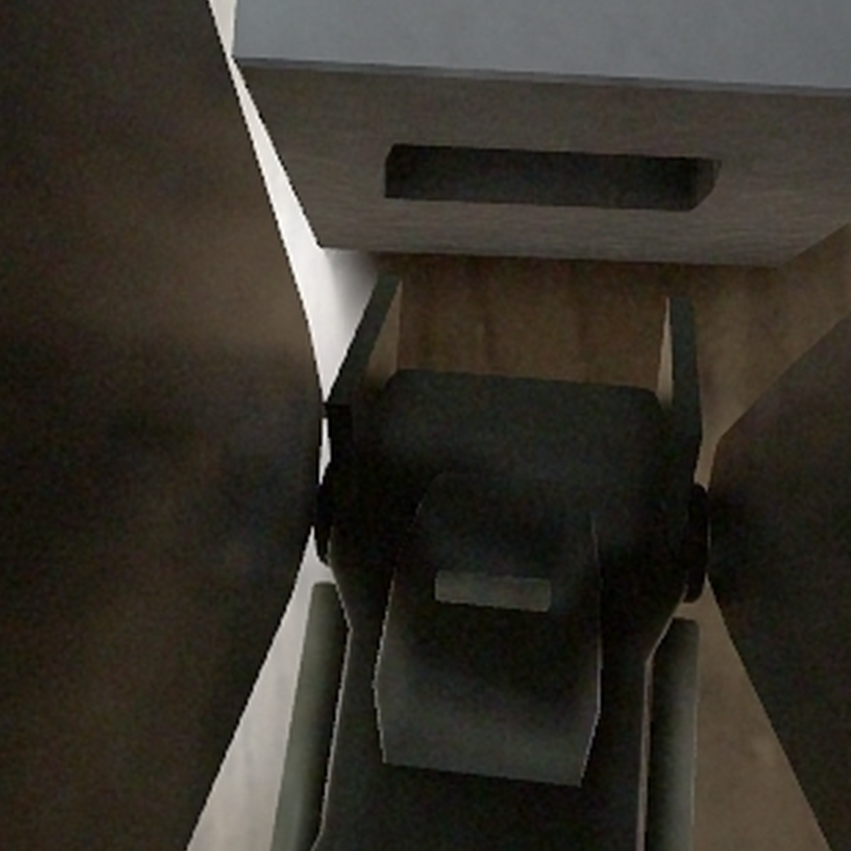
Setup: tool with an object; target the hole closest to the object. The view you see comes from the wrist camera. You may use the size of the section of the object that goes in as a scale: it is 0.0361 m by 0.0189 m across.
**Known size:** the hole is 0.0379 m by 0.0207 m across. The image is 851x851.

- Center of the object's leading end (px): [533, 284]
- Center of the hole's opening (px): [548, 180]
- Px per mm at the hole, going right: 8.9
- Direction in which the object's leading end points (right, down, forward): [0.10, -0.94, 0.33]
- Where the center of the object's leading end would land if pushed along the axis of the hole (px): [535, 147]
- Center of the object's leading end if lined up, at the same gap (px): [546, 304]
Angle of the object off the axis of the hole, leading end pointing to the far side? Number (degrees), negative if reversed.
9
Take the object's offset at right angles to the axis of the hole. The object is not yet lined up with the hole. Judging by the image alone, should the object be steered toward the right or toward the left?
Toward the right
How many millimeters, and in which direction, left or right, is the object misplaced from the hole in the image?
1.4 mm, left
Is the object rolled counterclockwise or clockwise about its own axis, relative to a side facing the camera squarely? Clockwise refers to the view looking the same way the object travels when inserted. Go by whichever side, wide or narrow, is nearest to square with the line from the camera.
Counterclockwise
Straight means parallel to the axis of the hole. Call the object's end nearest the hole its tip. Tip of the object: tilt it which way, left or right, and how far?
4° to the left
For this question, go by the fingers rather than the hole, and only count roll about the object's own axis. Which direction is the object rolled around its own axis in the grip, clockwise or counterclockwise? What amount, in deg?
9° counterclockwise
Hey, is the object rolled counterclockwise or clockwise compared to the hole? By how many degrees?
9° counterclockwise
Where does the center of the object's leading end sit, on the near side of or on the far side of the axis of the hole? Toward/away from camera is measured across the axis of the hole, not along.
Near side
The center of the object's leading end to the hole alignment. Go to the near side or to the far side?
Far side
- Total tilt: 10°
